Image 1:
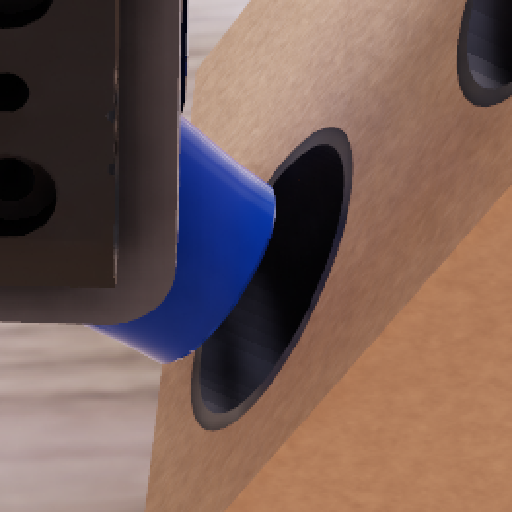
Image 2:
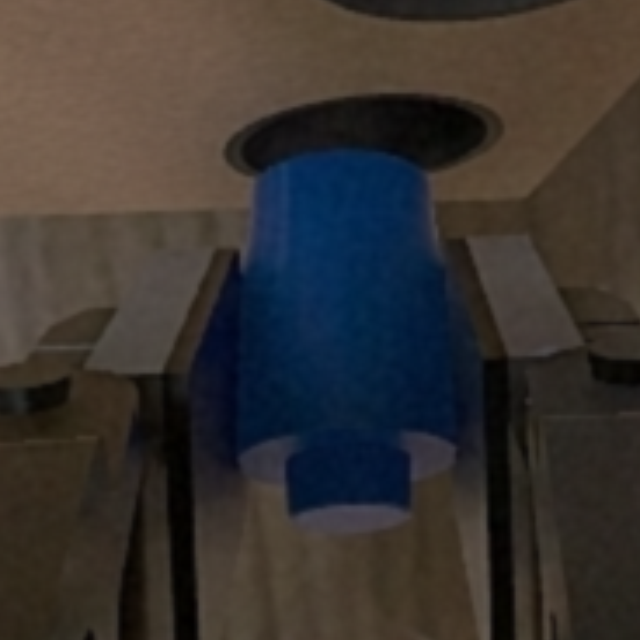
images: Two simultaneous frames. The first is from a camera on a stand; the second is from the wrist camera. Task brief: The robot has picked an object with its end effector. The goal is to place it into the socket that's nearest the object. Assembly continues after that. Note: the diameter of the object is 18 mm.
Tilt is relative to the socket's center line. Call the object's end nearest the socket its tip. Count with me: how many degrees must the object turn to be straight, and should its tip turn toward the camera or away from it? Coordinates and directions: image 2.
7 degrees, toward the camera.
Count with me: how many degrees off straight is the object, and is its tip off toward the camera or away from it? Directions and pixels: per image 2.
7 degrees, away from the camera.
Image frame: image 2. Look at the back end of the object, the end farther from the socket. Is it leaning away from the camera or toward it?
Toward it
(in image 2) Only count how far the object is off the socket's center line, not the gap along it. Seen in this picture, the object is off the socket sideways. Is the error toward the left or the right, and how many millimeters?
Toward the left, 2.3 mm
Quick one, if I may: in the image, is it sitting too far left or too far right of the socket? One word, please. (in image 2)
left
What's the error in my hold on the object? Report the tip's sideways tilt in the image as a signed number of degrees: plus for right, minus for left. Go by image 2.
3°
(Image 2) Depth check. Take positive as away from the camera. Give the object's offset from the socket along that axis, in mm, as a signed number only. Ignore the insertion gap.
+3.0
